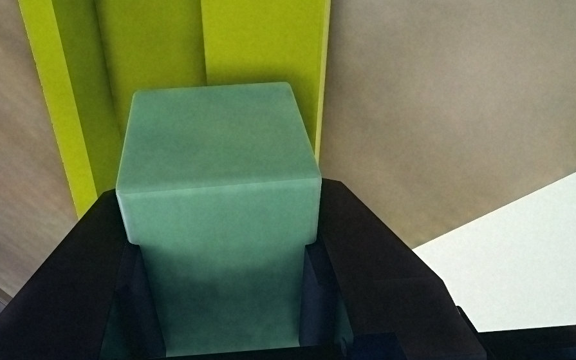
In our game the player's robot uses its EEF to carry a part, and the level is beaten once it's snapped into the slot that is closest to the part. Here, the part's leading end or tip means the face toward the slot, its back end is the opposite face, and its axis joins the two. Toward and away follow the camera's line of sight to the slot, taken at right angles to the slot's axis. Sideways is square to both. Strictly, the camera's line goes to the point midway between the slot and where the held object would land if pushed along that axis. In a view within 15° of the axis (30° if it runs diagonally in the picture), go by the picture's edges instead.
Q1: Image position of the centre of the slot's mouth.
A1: (144, 131)

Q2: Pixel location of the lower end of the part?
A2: (222, 211)

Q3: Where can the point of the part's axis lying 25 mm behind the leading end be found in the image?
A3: (227, 301)

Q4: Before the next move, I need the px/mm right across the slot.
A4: 4.5

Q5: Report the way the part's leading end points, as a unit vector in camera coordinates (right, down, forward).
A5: [-0.08, -0.65, 0.76]

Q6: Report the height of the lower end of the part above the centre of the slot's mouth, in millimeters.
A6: 9.7 mm

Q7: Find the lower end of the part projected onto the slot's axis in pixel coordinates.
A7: (128, 150)

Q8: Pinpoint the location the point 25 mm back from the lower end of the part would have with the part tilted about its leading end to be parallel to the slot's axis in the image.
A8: (189, 290)

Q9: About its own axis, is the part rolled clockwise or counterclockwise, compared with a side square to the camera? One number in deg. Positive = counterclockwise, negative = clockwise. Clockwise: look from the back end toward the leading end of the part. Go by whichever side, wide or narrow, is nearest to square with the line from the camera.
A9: 1

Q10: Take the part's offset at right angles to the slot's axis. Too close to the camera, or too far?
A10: Too far.

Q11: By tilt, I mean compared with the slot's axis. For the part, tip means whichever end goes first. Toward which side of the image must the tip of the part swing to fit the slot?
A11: Right

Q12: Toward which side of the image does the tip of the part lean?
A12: Left

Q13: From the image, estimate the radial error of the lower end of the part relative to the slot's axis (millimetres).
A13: 24.3 mm
